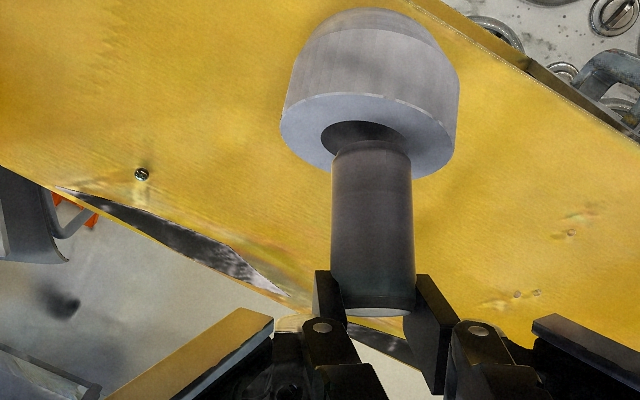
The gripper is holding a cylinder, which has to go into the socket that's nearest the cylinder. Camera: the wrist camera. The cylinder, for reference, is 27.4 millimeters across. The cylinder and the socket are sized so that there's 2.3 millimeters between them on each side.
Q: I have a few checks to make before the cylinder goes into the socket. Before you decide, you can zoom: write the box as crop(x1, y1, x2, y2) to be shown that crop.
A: crop(270, 100, 570, 400)
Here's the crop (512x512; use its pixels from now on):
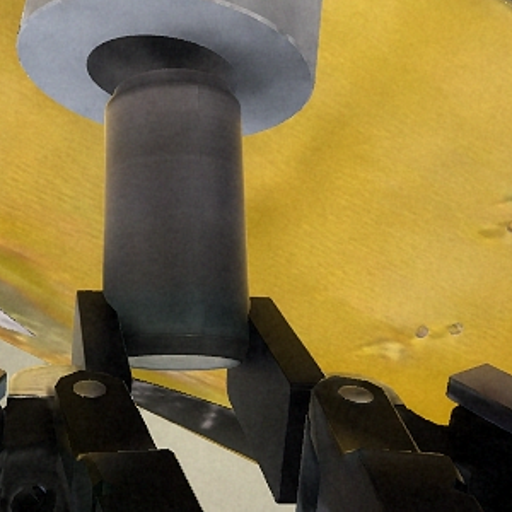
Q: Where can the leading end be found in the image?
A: (172, 94)
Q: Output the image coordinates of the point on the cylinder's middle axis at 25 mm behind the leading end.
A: (174, 211)
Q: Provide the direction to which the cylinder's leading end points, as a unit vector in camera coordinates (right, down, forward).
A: [0.02, -0.94, 0.33]
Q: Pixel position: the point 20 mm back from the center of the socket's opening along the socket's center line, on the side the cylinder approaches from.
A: (147, 163)
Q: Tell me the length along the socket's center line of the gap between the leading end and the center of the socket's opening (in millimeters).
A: 5.0
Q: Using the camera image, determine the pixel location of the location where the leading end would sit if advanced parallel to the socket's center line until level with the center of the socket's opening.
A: (175, 72)
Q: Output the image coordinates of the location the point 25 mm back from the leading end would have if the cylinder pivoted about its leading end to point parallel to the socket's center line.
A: (154, 207)
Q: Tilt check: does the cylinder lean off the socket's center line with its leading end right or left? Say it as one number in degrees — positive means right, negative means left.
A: -9.1
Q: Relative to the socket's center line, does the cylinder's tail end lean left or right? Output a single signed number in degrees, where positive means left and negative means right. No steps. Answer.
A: -9.1
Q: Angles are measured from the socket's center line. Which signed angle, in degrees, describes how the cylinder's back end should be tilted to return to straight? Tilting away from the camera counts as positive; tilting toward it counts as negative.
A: -2.7°
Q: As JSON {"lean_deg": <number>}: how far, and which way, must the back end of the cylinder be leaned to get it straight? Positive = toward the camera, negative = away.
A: {"lean_deg": 2.7}
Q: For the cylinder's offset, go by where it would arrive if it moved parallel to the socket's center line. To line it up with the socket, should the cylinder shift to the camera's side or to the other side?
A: the other side
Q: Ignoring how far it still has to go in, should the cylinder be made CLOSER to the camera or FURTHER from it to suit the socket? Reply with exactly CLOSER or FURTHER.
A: FURTHER
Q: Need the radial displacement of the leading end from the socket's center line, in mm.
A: 3.7
